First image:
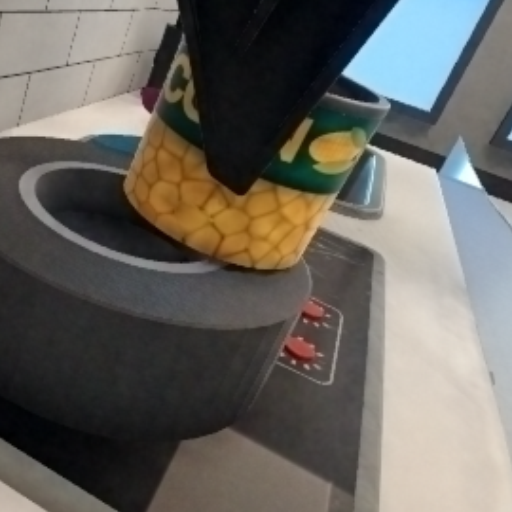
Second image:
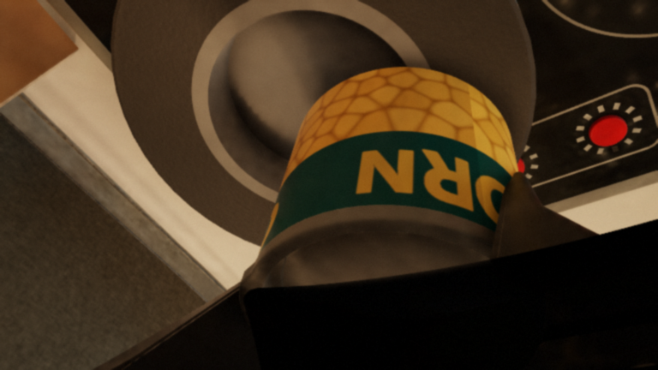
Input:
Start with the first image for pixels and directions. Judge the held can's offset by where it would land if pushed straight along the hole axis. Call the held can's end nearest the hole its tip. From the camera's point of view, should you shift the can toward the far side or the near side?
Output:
The near side

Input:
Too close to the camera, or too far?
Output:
Too far.

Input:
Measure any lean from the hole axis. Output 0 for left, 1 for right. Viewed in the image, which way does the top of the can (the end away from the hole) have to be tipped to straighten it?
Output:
0

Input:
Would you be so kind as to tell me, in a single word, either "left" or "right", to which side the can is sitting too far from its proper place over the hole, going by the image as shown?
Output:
right

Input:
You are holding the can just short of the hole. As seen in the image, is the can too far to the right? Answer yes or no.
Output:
Yes

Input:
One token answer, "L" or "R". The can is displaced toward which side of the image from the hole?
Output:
R
